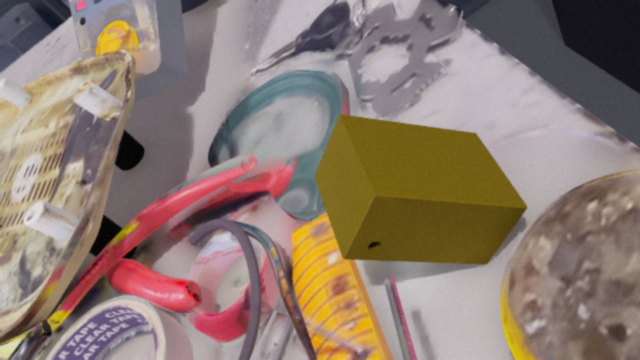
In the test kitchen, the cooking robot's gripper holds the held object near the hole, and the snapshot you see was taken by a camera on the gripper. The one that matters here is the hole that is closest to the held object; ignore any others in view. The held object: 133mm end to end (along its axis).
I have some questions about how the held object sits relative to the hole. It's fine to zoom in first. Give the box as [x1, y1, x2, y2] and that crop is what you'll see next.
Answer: [300, 190, 470, 360]
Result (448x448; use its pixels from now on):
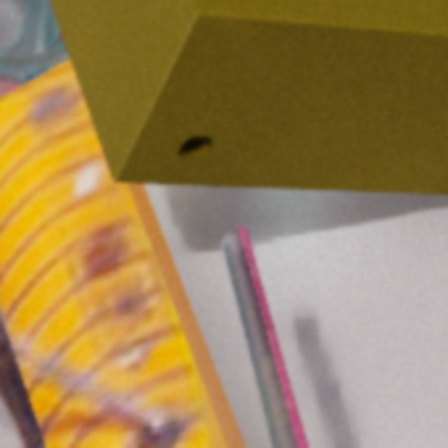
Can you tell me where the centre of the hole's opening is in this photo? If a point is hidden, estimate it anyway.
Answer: [196, 147]
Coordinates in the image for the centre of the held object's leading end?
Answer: [234, 237]
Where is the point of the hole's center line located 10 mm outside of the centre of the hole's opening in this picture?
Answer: [217, 199]
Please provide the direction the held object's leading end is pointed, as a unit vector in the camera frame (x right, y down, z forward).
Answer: [-0.09, -0.47, 0.88]
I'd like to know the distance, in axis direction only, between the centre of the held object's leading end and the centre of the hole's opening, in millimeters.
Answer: 23
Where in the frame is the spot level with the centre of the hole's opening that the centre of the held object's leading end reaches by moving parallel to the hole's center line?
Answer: [184, 114]
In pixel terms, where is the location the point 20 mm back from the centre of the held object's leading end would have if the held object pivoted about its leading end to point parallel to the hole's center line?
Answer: [285, 363]
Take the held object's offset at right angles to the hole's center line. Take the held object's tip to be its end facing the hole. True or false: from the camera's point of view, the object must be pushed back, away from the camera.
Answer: True
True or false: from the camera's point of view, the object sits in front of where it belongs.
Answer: True
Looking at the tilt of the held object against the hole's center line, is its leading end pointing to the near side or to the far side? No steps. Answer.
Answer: Far side
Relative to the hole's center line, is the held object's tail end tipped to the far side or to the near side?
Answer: Near side
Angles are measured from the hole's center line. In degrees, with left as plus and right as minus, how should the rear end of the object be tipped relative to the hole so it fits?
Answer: -3°
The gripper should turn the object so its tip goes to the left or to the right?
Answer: So the tip goes to the left.
